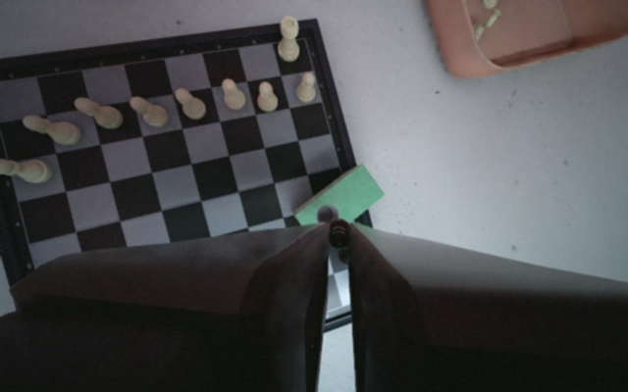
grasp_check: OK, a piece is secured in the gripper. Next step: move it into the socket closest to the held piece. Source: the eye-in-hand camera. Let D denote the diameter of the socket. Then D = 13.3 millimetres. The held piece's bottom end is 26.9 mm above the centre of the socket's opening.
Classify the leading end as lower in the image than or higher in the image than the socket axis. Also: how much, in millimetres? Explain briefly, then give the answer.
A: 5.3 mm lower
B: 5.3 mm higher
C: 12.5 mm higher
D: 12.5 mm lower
Leading end at (338, 230), socket at (327, 216)
Gap along the axis ≈ 26.9 mm
Pushed straight in, it lands at (327, 224)
Its miss has a component of 8.5 px down in the image
Scale that way ≈ 1.6 px/mm
Offset = 8.5 / 1.6 = 5.3 mm
Answer: A
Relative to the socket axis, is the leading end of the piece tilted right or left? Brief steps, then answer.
Leading end at (338, 230)
20 mm back along its center line: (338, 240)
If it were straight, that would be at (351, 236)
The difference has a component of 12.5 px left
At about 2.41 px/mm, that's 12.5 / 2.41 = 5.2 mm
Its rear end leans asin(5.2 / 20) = 15° that way, so its leading end points right
Answer: right
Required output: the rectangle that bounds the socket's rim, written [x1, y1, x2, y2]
[317, 205, 338, 227]
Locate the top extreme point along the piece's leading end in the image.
(338, 218)
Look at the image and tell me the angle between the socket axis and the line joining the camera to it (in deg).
13 degrees
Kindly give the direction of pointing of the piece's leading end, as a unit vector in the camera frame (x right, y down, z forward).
[0.12, -0.04, 0.99]
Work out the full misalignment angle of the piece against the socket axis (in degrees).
16 degrees
